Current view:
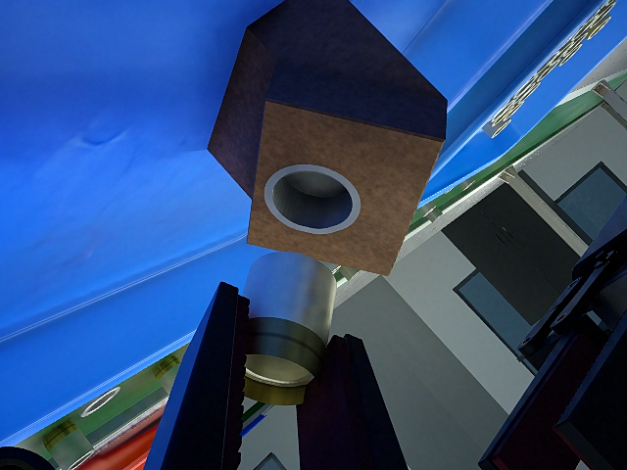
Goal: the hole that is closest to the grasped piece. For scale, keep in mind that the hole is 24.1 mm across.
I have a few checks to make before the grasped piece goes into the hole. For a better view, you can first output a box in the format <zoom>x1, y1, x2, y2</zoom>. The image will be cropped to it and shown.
<zoom>100, 140, 430, 470</zoom>
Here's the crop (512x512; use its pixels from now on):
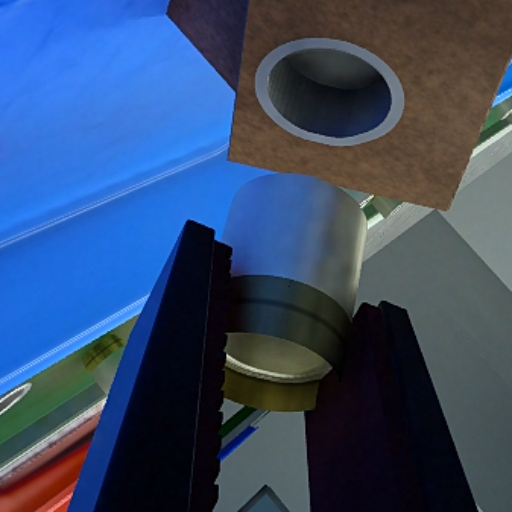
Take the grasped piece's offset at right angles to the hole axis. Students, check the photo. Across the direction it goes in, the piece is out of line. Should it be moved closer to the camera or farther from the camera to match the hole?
Farther
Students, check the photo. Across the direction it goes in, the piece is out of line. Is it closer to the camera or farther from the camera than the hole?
Closer
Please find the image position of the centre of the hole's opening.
(328, 94)
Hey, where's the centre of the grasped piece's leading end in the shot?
(299, 216)
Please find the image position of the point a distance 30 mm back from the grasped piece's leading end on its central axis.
(264, 374)
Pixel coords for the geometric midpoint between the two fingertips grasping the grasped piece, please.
(268, 336)
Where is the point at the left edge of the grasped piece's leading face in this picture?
(232, 201)
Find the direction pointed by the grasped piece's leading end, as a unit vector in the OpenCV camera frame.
[0.16, -0.74, 0.65]
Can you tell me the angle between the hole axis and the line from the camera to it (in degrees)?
46°
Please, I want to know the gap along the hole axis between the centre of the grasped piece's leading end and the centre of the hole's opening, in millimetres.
32.1 mm
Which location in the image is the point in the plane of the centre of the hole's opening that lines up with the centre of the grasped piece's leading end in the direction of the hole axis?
(330, 83)
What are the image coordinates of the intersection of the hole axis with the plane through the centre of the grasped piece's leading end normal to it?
(298, 227)
